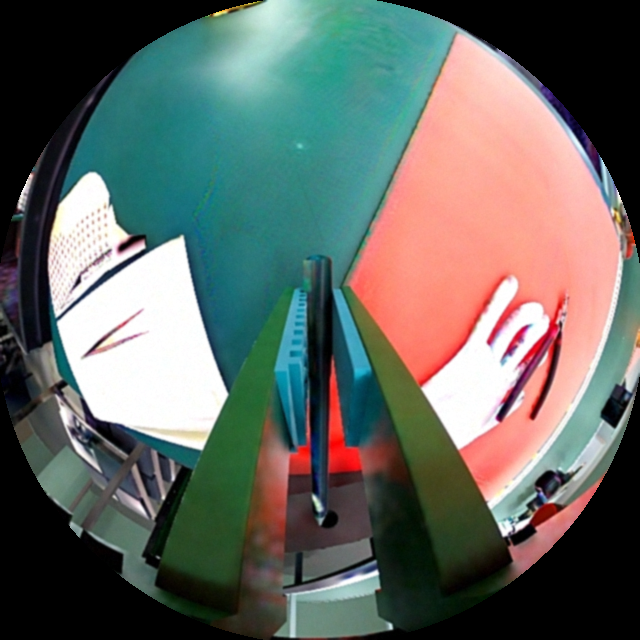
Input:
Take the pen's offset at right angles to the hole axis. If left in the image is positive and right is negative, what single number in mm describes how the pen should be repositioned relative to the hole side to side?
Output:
-4 mm
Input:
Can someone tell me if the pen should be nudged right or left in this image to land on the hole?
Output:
It should be nudged right.
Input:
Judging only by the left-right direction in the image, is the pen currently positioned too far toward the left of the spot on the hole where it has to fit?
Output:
Yes
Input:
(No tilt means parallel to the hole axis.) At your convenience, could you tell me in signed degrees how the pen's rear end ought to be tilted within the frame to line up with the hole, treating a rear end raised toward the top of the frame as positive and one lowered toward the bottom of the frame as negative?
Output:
-25.4°
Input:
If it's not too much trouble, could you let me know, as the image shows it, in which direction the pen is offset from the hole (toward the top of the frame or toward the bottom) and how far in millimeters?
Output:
Toward the bottom of the frame, 4 mm
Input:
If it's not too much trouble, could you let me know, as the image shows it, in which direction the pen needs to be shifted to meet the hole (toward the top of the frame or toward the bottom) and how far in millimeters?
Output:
Toward the top of the frame, 4 mm
